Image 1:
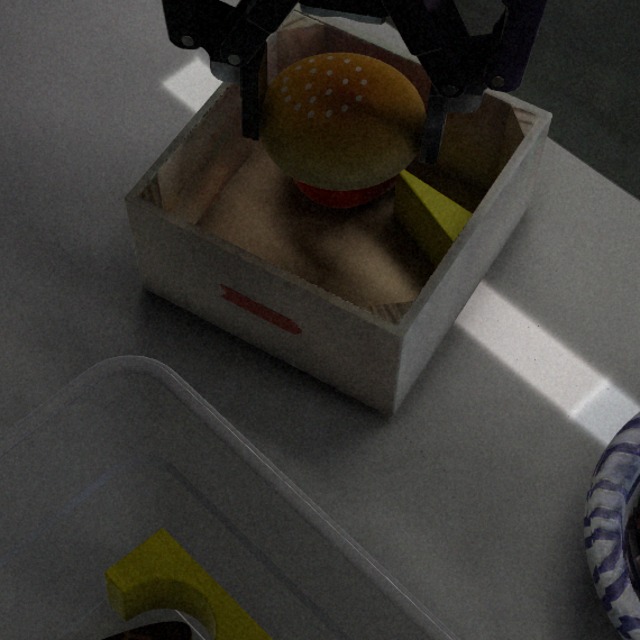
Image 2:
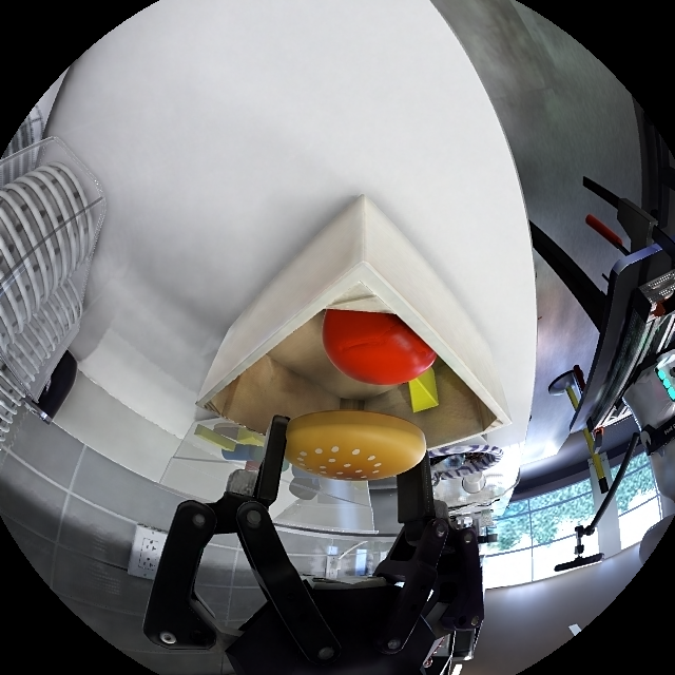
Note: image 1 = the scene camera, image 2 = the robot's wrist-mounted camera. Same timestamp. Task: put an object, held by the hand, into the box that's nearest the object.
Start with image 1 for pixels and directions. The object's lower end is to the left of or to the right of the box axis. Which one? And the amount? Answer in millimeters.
0.4 mm left
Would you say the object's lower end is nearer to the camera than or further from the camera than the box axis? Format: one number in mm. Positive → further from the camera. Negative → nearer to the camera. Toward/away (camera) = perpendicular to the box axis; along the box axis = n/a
5.2
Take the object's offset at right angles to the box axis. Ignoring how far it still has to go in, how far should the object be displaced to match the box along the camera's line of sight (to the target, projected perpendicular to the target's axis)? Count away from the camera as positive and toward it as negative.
-5.2 mm
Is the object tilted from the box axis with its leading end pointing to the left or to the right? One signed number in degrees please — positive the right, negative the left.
0
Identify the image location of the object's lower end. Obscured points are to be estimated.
[341, 128]
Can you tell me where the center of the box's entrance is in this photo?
[341, 155]
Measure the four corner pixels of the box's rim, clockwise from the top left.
[293, 8], [539, 116], [397, 326], [135, 195]
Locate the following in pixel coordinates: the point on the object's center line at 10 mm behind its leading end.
[342, 111]
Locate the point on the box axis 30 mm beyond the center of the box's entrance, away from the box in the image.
[343, 105]
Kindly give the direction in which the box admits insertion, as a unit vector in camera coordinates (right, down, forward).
[0.01, 0.47, 0.88]
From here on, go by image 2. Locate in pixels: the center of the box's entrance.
[351, 424]
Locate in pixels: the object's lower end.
[352, 440]
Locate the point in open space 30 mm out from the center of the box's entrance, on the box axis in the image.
[347, 481]
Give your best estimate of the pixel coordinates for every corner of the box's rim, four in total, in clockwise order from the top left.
[201, 405], [359, 280], [504, 424], [348, 466]
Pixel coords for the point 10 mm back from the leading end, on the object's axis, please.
[351, 459]
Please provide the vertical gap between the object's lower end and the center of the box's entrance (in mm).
10.5
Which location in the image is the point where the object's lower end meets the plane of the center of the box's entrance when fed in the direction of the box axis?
[354, 420]
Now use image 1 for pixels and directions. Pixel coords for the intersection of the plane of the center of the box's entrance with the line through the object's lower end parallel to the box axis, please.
[340, 145]
